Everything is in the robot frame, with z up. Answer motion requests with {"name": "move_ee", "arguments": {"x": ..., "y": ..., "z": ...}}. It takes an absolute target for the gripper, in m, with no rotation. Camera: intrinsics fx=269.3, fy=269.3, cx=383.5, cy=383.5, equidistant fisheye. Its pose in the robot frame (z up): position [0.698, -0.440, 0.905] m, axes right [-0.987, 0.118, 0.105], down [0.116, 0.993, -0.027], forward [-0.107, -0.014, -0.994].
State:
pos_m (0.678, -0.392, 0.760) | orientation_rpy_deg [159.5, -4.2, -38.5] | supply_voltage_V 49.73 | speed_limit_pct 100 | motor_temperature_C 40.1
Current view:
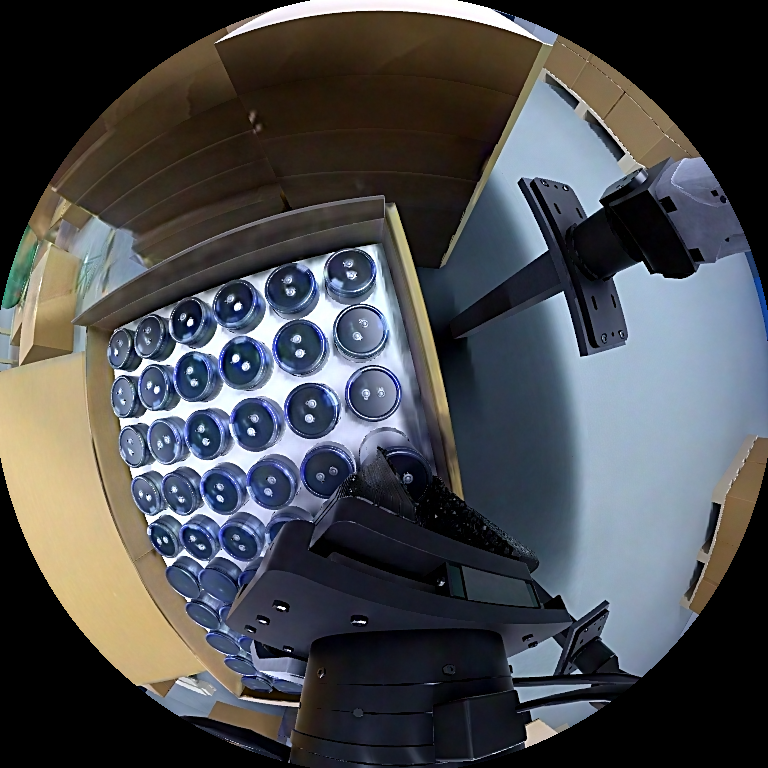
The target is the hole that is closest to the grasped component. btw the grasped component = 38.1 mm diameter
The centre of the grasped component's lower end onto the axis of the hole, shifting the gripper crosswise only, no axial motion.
{"name": "move_ee", "arguments": {"x": 0.677, "y": -0.393, "z": 0.760}}
